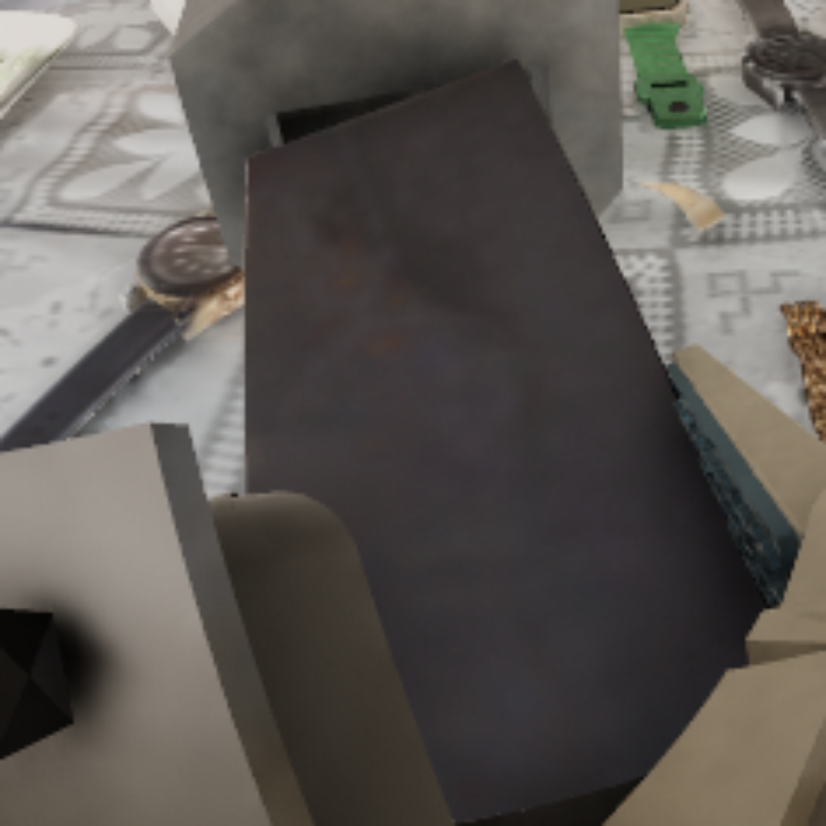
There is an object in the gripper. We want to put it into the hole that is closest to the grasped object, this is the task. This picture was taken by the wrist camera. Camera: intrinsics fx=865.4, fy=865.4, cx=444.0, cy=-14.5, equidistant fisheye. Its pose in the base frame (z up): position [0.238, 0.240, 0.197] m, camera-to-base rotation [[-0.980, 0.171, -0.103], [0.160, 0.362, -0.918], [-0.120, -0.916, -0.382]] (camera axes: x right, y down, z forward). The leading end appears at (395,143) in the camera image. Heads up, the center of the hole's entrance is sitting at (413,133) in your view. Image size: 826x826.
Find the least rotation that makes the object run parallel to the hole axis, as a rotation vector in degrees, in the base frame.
[5, 0, 1]
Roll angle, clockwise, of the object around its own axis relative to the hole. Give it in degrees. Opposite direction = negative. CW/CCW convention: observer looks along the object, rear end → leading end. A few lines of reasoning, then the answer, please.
Across its leading end, its midline runs from (266,189) to (529,93)
Matched to the hole, that would run from (255,166) to (534,118)
So it's rolled about 13° counterclockwise
Final answer: -13
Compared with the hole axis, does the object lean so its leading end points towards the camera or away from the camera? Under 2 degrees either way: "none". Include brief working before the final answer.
If it were straight, the object would be seen about 32° from end-on
It's seen about 37° from end-on
Its rear end leans 37 - 32 = 5° away from the camera, so its leading end points towards the camera
Final answer: towards
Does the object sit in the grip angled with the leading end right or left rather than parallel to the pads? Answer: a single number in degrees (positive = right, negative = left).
0
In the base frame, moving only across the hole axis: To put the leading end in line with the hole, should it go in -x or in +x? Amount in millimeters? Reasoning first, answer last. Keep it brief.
Move right ≈ 4.7 mm, along [-1.00, 0.00, 0.05]
Move away from the camera ≈ 2.1 mm, along [-0.05, 0.00, -1.00]
x: 4.7 × -1.0 + 2.1 × -0.05 = -4.8 mm
Final answer: -x, 4.8 mm
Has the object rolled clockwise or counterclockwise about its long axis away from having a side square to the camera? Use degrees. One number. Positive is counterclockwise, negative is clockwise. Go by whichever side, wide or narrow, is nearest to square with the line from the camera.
+12
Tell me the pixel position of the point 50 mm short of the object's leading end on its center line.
(427,303)
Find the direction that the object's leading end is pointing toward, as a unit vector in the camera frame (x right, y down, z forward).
[-0.16, -0.45, 0.88]
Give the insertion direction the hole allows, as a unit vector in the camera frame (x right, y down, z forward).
[-0.16, -0.36, 0.92]
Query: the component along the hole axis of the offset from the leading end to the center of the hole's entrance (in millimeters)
6.1 mm
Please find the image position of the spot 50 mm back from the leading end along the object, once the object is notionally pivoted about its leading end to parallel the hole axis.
(426,285)
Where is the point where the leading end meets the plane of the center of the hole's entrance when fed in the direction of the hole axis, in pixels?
(392,130)
